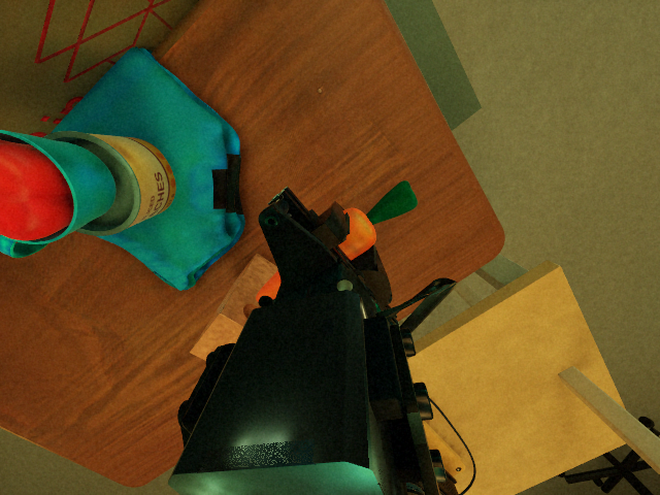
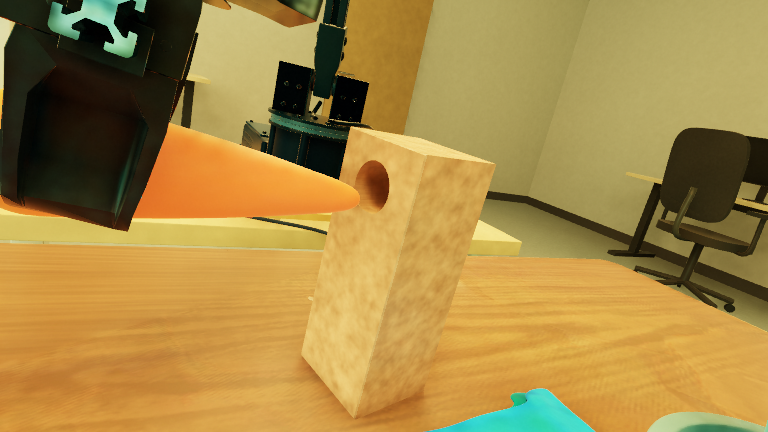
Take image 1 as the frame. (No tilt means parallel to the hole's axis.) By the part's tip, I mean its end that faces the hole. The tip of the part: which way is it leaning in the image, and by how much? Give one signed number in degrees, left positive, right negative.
14°
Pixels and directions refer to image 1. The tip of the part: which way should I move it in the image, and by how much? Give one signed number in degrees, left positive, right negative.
-14°
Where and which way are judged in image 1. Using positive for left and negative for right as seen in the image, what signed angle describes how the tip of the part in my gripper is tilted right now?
14°
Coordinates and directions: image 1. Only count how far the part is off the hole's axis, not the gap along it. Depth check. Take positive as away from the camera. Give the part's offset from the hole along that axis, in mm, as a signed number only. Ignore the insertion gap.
+2.3
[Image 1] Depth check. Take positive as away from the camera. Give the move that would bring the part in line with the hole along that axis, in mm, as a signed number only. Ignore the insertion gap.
-2.3
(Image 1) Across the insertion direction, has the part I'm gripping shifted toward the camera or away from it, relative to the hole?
It has shifted away from the camera.
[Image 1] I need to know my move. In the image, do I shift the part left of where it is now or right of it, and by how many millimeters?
Right of it, 5.1 mm
